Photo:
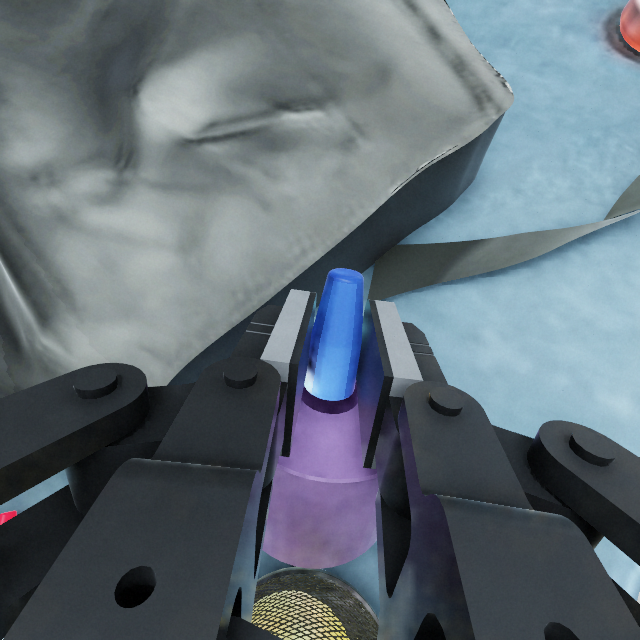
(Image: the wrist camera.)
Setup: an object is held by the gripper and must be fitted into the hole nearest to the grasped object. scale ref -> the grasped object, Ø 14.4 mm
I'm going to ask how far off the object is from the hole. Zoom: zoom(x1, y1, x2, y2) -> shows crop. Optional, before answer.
zoom(180, 250, 410, 480)
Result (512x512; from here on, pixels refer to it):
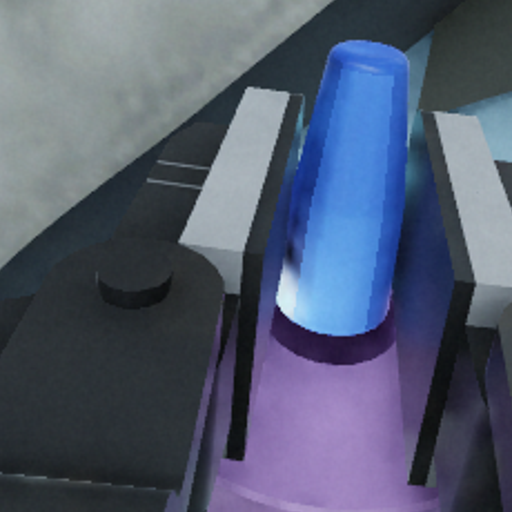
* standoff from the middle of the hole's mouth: 4 mm

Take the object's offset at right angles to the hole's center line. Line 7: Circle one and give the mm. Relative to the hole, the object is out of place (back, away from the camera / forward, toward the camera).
Forward, toward the camera, 3 mm

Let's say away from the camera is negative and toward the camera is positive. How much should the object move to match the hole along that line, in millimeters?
-3 mm
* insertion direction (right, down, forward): [-0.12, 0.83, 0.54]
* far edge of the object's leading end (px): (337, 271)
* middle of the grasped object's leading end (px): (331, 301)

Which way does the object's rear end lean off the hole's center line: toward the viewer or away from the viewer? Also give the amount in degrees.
away, 8°

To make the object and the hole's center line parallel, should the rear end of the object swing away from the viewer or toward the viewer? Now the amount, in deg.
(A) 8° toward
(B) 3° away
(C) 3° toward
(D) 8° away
A
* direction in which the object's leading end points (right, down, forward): [-0.12, 0.90, 0.41]
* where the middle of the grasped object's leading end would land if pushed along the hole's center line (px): (327, 324)
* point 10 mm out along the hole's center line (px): (341, 253)
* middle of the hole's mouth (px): (331, 310)
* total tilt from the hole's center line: 8°
